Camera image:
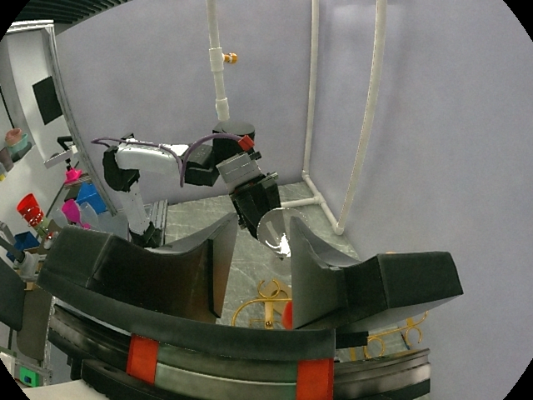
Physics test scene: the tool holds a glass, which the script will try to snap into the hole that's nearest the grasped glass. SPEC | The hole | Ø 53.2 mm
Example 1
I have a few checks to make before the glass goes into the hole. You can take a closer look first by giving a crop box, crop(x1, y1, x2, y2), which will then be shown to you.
crop(210, 170, 380, 340)
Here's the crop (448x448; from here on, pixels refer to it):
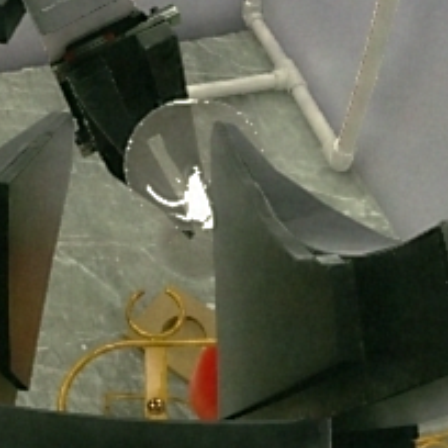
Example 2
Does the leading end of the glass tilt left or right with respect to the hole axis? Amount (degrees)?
1 degree right
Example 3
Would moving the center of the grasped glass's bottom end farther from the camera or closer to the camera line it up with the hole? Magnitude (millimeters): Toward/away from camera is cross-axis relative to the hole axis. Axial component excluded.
Unclear from this view: probably between 11.0 mm farther and 24.0 mm farther. A closer look or another angle would help.
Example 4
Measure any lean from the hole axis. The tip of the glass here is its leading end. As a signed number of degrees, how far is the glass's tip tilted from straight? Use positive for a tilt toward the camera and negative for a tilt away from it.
-19°
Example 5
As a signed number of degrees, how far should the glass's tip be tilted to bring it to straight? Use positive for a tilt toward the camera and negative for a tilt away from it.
+19°
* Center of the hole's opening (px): (182, 335)
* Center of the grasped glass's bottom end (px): (195, 254)
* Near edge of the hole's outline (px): (179, 355)
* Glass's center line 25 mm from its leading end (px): (195, 248)
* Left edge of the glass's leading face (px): (166, 250)
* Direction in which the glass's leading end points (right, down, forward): [0.07, 0.49, 0.87]
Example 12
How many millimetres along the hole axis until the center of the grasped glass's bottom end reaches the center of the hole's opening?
Hard to tell from this far: probably 185 to 254 mm. A closer look would help.
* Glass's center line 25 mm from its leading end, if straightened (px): (197, 239)
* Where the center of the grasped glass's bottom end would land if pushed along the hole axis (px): (181, 346)
